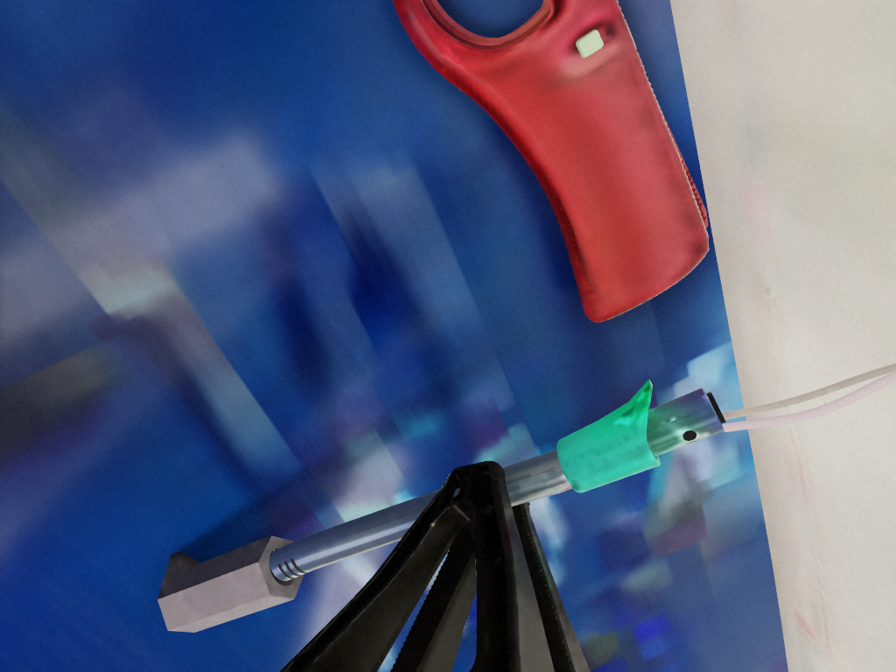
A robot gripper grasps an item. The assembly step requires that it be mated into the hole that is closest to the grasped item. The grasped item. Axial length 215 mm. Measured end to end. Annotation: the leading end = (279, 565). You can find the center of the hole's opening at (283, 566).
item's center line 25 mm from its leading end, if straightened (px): (343, 542)
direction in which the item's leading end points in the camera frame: [-0.85, 0.41, 0.35]
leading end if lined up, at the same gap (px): (289, 564)
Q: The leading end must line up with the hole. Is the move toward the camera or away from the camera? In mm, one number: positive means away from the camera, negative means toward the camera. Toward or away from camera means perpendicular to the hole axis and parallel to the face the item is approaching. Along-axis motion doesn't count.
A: 4.5
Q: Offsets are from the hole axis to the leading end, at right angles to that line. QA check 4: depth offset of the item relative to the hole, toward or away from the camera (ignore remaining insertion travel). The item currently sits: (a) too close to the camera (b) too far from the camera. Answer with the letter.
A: a
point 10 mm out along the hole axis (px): (307, 558)
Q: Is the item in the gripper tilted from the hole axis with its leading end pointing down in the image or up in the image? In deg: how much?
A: 0°
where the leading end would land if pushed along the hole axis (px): (272, 568)
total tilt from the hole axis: 0°
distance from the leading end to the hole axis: 4.6 mm
